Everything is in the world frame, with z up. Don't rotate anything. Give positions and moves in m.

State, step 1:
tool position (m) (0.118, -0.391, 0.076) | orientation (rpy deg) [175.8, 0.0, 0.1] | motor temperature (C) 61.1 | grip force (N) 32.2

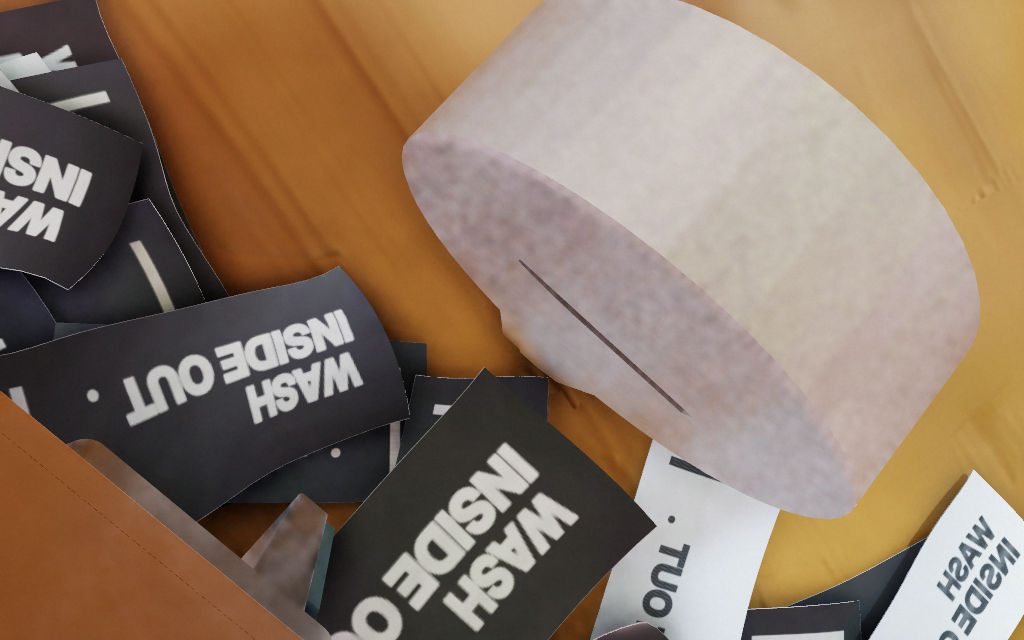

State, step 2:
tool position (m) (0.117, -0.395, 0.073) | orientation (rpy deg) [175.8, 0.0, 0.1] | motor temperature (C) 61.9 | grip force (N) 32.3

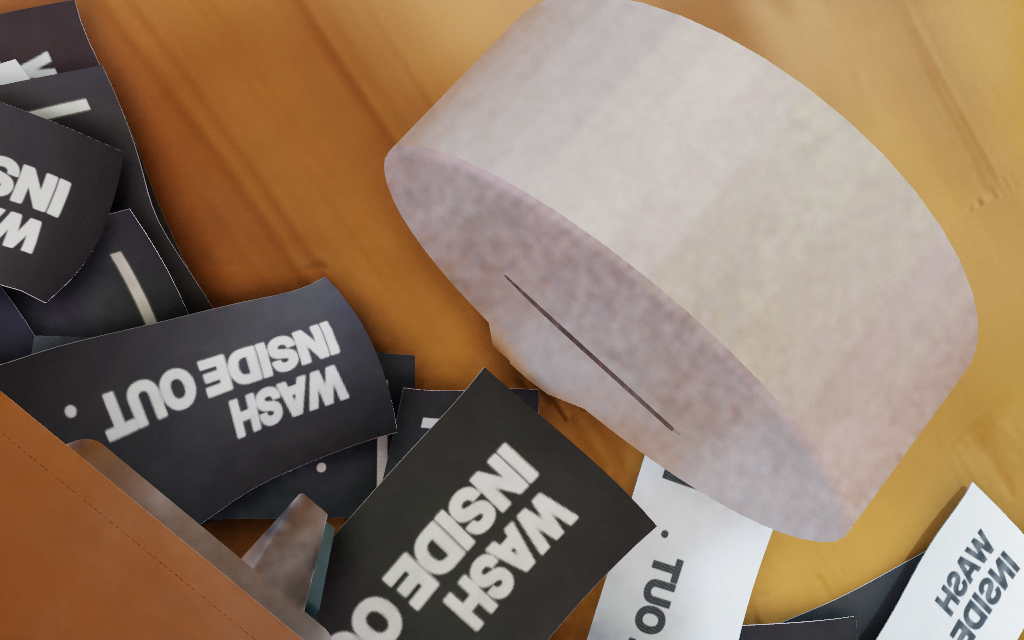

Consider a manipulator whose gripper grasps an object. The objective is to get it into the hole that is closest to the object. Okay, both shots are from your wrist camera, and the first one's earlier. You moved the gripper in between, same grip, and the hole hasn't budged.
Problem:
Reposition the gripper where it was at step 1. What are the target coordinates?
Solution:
(0.118, -0.391, 0.076)

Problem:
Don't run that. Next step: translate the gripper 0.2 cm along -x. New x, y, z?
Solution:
(0.115, -0.395, 0.073)
